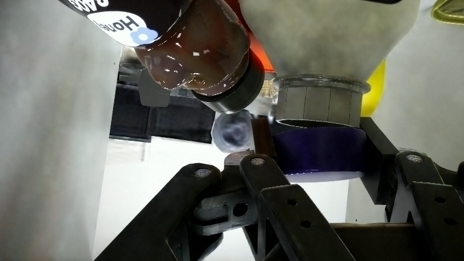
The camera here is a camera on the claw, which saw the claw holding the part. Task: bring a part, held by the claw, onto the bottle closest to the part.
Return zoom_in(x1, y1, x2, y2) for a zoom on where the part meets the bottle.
zoom_in(230, 40, 390, 200)
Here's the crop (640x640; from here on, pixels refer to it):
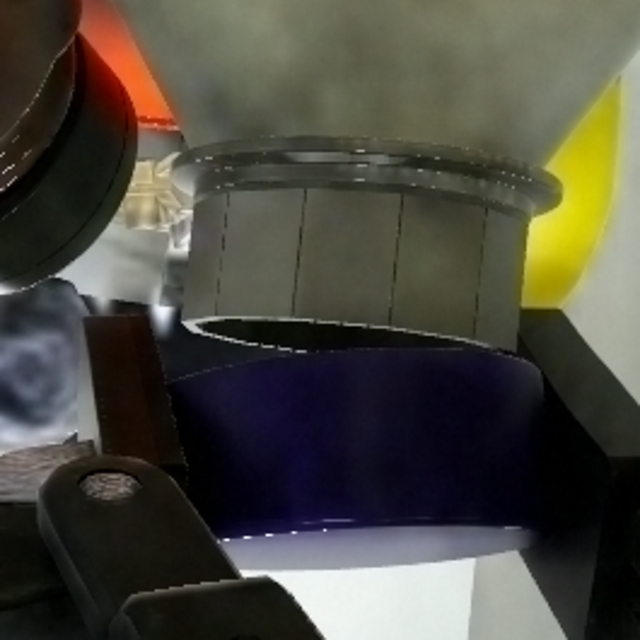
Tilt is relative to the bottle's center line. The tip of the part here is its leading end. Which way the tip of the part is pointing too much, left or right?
It points too much to the left.
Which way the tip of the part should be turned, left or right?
It should be turned to the right.
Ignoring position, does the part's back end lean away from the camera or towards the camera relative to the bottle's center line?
Towards
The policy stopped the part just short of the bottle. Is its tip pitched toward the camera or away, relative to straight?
Its tip is pitched away from the camera.
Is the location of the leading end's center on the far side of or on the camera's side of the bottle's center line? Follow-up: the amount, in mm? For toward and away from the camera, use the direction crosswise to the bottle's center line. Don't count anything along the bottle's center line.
Can't tell exactly from this view: somewhere between 5.0 mm to the camera's side and 7.0 mm to the far side. A closer look or another angle would help.
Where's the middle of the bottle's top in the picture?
(344, 342)
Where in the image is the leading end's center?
(336, 390)
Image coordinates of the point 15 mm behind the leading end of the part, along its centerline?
(346, 533)
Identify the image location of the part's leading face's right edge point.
(540, 379)
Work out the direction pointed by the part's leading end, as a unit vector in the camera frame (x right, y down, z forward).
[-0.02, -0.97, 0.24]
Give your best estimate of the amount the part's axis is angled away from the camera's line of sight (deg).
78.0 degrees
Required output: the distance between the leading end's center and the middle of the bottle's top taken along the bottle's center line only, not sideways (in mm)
5.4 mm
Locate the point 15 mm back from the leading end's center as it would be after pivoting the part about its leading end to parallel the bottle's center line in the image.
(321, 533)
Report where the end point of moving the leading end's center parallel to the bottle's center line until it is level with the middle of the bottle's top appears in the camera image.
(341, 339)
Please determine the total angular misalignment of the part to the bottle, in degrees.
12.8 degrees
